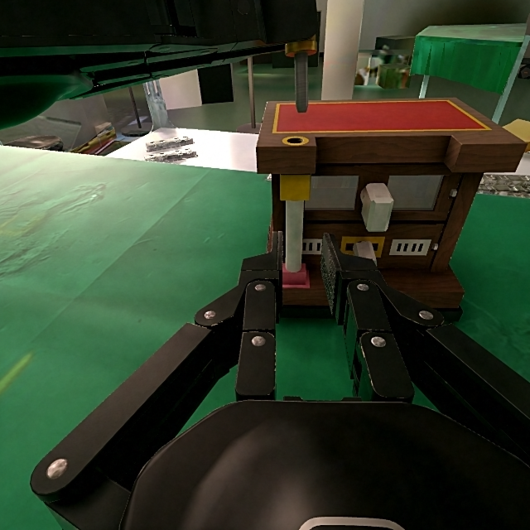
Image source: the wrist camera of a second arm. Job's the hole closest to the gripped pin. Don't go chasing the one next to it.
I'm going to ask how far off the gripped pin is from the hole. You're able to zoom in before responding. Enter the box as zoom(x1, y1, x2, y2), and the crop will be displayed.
zoom(260, 40, 390, 170)
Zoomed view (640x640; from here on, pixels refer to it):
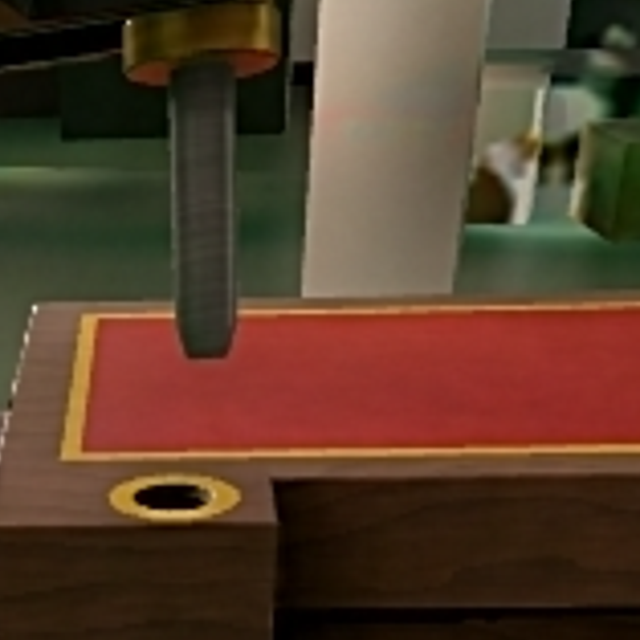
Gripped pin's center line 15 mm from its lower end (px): (204, 182)
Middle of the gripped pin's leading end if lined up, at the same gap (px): (176, 364)
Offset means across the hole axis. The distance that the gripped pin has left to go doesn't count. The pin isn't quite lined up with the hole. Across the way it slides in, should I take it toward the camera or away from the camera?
toward
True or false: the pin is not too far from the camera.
False
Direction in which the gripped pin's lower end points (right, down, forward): [0.06, 0.92, 0.38]
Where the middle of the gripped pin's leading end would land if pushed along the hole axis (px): (203, 490)
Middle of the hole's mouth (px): (174, 496)
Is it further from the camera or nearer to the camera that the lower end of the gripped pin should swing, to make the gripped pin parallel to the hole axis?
Further
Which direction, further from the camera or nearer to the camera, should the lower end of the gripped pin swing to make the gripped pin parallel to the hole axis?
Further
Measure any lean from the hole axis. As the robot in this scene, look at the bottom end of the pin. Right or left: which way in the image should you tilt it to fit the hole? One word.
left
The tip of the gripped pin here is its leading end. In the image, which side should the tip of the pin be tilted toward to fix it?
Left
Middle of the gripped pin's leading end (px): (207, 359)
